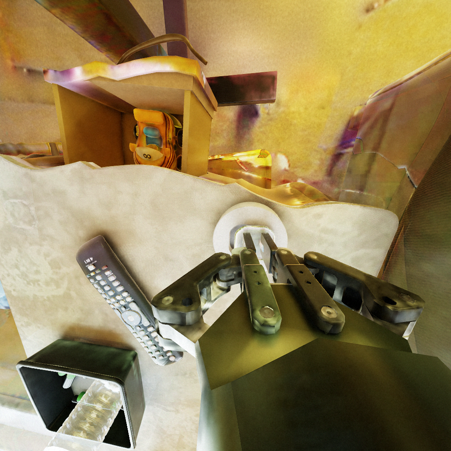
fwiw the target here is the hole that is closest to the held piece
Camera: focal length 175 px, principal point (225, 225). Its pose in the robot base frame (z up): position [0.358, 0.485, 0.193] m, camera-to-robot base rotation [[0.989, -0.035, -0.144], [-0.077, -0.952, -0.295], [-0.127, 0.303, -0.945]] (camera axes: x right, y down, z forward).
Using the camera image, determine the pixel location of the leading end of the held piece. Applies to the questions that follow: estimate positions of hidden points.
(253, 242)
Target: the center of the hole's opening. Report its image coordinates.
(249, 242)
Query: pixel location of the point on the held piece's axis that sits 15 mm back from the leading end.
(256, 247)
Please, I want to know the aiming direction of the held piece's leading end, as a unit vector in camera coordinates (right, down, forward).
[-0.01, -0.22, 0.98]
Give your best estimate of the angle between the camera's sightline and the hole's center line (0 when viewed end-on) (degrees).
23.1°
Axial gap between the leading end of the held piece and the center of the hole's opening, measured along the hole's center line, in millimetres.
Unclear at this size: about 0 to 8 mm. A closer look would settle it.
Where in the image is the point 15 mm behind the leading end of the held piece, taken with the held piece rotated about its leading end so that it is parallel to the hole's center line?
(254, 249)
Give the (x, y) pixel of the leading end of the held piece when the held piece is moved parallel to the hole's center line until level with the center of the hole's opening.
(253, 240)
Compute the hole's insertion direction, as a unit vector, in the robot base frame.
[0.00, 0.00, -1.00]
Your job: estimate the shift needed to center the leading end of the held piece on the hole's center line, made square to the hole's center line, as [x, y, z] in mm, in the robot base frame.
[-4.7, -1.5, 0.0]
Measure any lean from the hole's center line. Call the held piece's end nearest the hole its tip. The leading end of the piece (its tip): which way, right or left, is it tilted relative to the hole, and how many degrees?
Left, 8.0°
